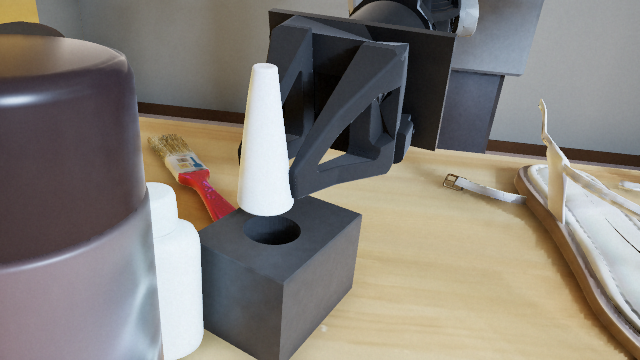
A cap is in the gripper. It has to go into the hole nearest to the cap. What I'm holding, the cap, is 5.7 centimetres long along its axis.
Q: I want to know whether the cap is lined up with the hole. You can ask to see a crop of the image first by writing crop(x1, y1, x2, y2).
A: crop(100, 0, 420, 320)
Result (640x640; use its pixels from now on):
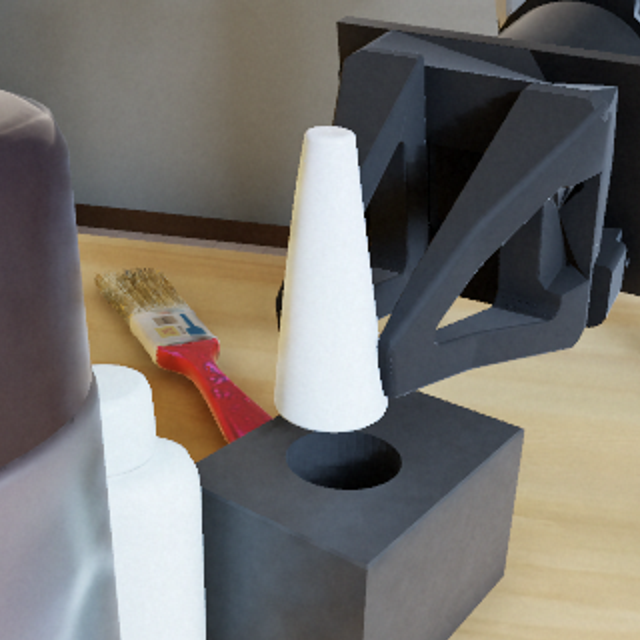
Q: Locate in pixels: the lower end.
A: (331, 404)
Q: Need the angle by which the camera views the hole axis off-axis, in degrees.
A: 58°
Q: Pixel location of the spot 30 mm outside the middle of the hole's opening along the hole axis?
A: (349, 325)
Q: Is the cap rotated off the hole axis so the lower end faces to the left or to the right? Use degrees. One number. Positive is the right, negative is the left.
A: 2
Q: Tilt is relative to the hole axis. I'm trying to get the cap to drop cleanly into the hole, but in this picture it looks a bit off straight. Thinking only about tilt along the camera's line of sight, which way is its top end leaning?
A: Toward the camera
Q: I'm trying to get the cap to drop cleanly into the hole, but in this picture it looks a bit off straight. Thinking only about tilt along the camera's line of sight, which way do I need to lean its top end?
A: Away from the camera
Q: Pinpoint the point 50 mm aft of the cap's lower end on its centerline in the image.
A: (330, 167)
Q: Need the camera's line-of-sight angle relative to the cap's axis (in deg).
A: 58°
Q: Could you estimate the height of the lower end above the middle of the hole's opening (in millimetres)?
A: 9.8 mm
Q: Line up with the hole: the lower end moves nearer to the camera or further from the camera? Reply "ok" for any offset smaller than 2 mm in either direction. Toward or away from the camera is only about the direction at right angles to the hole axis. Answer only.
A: nearer
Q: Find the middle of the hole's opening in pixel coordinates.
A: (343, 458)
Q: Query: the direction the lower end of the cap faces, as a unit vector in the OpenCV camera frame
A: [-0.06, 0.87, 0.49]
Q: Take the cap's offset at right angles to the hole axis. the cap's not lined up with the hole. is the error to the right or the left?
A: to the left
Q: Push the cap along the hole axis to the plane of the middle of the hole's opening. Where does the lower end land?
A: (329, 444)
